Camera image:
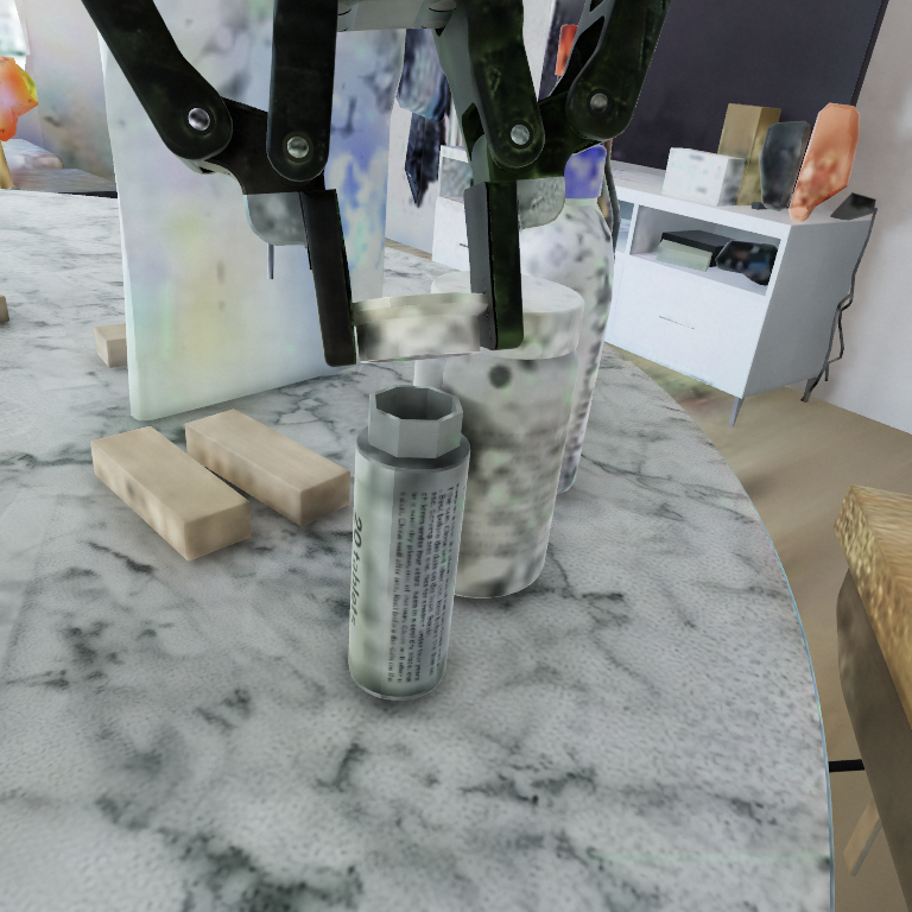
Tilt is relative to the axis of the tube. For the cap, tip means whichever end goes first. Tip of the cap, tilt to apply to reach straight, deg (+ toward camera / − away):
-22.5°

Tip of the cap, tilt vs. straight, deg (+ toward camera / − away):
22.5°

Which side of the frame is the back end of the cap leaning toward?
Left

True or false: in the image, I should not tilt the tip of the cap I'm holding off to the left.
False
